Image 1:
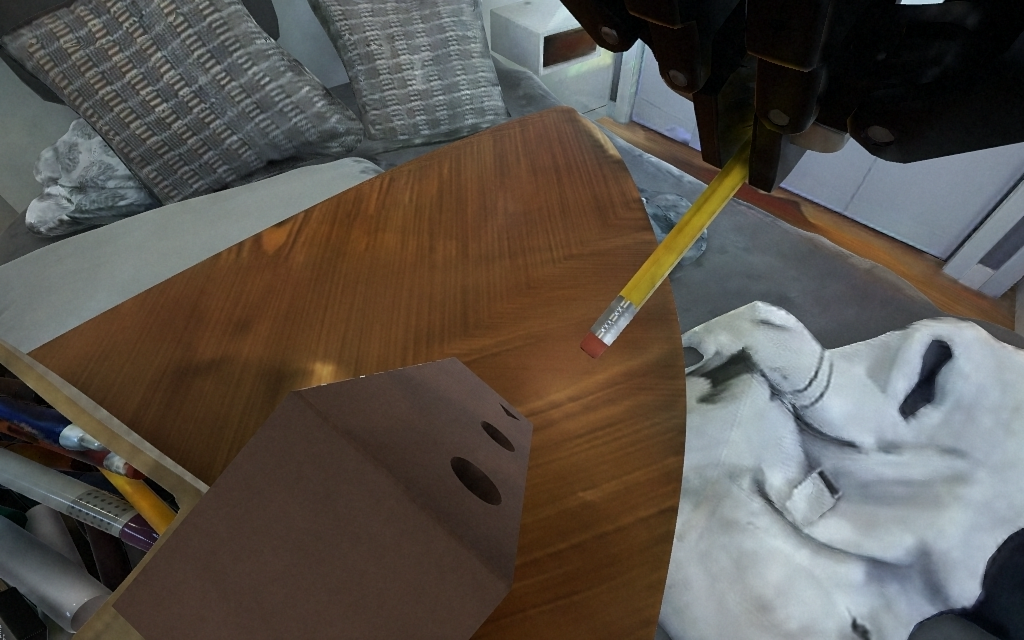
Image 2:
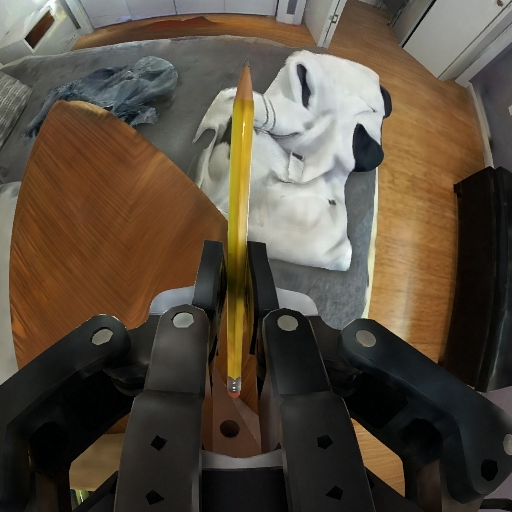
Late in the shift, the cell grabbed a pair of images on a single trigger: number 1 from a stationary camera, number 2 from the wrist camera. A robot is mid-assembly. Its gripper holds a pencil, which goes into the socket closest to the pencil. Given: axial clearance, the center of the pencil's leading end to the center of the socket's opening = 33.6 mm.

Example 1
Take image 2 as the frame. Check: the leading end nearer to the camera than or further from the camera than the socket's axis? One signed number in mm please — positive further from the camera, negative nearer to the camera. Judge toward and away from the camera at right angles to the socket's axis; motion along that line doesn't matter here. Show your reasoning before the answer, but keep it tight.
Image 2: leading end at (233, 393), socket at (229, 428)
Image 1: leading end at (586, 353), socket at (497, 435)
Let g be the gap along the axis, d the offset away from image 2's camera, and s the offset to the right in image 2
s ≈ 2.3 mm
In image 2 it looks 20.5 mm out along the axis: 0.45 g + 0.89 d - 0.01 s = 20.5
In image 1 it looks 33.8 mm out along the axis: 0.98 g + 0.21 d - 0.08 s = 33.8
Solving: g = 33.3 mm, d = 6.2 mm
Answer: 6.2
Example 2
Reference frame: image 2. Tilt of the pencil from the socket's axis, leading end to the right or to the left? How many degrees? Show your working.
Leading end at (233, 393)
50 mm back along its center line: (235, 328)
If it were straight, that would be at (236, 327)
The difference has a component of 0.7 px to the left
At about 2.31 px/mm, that's 0.7 / 2.31 = 0.3 mm
Its back end leans asin(0.3 / 50) = 0° that way
Answer: 0 degrees
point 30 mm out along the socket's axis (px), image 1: (566, 353)
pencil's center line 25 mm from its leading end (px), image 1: (642, 286)
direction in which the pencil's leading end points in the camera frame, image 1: [-0.63, 0.77, 0.02]
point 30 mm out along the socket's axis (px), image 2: (229, 405)
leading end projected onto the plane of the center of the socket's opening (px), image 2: (233, 421)
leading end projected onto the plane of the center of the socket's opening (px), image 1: (511, 442)
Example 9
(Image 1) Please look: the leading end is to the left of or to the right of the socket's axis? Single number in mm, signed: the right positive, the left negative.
4.2
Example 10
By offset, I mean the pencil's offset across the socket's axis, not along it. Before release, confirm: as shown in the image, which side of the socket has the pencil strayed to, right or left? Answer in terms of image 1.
Right
